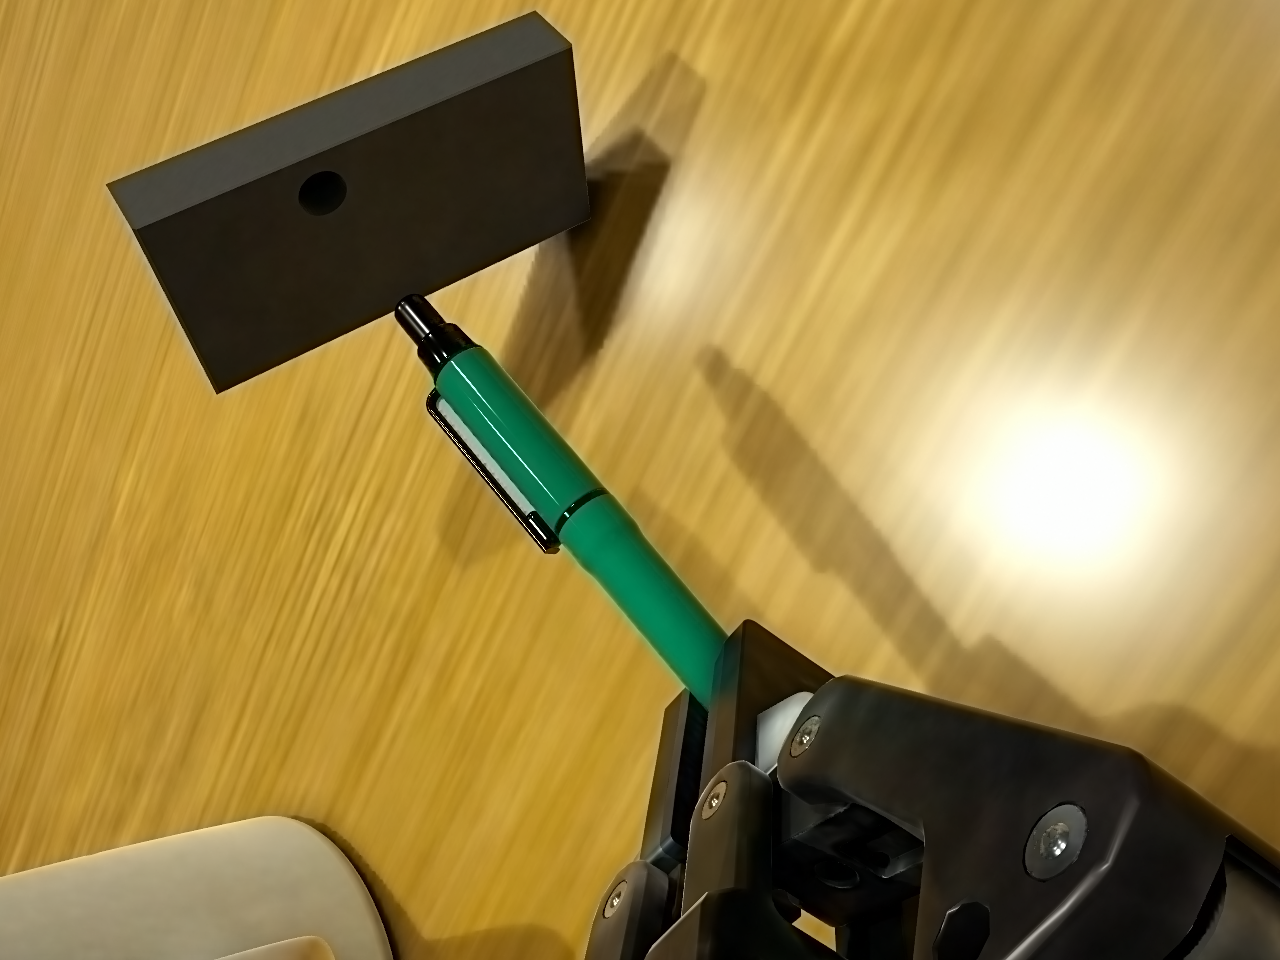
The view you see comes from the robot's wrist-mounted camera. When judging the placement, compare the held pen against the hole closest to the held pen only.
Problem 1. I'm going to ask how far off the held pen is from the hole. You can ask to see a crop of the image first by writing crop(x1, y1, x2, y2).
crop(230, 80, 540, 390)
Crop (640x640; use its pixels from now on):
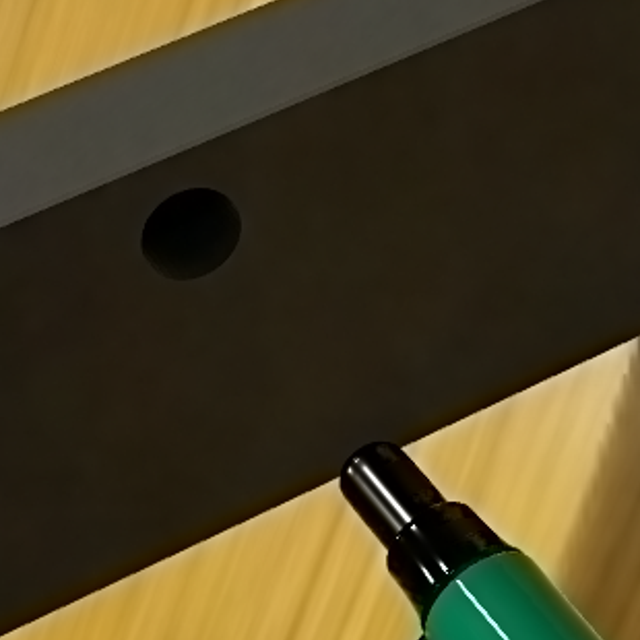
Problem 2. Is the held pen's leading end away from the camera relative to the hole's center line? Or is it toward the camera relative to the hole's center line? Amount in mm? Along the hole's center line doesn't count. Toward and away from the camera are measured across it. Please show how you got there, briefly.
Leading end at (363, 461), hole at (191, 234)
Gap along the axis ≈ 29.8 mm
Pushed straight in, it lands at (223, 276)
Its miss has a component of 52.6 px away from the camera
Scale that way ≈ 8.68 px/mm
Offset = 52.6 / 8.68 = 6.1 mm
So: Away, 6.1 mm
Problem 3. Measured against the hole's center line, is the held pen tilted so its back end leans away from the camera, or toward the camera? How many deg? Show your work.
If it were straight, the held pen would be seen about 46° from end-on
It's seen about 55° from end-on
Its back end leans 55 - 46 = 9° away from the camera, so its leading end points toward the camera
So: Away, 9°
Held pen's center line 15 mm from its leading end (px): (458, 575)
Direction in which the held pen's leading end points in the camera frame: [-0.62, -0.70, 0.36]
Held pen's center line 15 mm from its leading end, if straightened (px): (441, 565)
